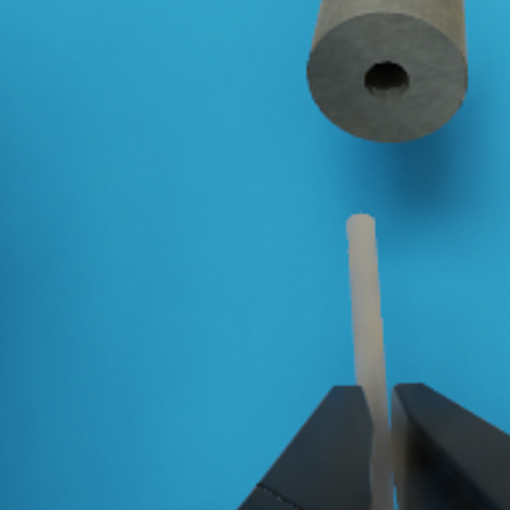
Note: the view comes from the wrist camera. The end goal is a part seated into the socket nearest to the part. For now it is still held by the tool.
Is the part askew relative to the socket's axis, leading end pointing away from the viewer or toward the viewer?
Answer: Toward

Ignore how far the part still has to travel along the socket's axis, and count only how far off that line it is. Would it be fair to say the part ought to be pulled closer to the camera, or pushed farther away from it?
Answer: pulled

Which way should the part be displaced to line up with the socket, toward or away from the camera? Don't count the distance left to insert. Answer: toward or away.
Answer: toward

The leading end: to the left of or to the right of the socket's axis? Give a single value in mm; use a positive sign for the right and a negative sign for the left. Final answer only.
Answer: -2.1

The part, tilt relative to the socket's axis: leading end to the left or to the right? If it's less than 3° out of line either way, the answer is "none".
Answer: Left

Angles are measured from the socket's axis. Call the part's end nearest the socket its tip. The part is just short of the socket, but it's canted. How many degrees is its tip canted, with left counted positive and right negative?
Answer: +8.9°

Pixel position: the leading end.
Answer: [360, 218]

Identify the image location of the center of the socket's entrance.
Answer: [386, 80]

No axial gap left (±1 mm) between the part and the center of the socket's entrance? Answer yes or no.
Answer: No

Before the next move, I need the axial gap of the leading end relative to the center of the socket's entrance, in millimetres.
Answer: 25.3

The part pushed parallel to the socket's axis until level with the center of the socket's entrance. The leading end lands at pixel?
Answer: [370, 118]

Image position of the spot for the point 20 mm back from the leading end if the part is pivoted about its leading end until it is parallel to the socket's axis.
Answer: [348, 320]
